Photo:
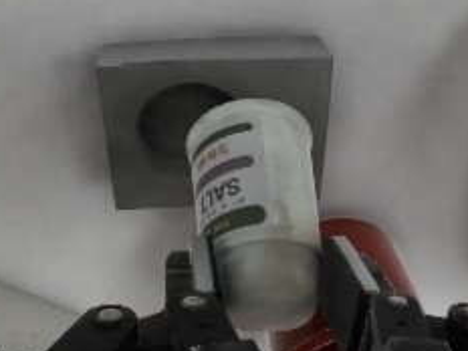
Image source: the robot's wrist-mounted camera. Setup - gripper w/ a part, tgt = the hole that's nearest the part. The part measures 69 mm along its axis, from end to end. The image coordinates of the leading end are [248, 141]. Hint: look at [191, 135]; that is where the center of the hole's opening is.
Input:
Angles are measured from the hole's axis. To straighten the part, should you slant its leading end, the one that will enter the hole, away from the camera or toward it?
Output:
away
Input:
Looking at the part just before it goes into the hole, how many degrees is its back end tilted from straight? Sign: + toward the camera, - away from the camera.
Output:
-20°
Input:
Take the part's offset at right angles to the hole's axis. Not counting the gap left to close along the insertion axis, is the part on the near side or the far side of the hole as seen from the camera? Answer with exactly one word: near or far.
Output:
near
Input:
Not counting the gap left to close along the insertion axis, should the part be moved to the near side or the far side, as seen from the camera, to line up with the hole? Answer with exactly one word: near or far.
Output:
far
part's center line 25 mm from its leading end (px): [256, 199]
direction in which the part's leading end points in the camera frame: [-0.02, -0.86, 0.52]
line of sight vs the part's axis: 50 degrees
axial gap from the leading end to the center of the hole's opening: 22.6 mm
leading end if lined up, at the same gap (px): [193, 164]
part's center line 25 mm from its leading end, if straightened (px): [258, 179]
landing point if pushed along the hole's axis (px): [241, 113]
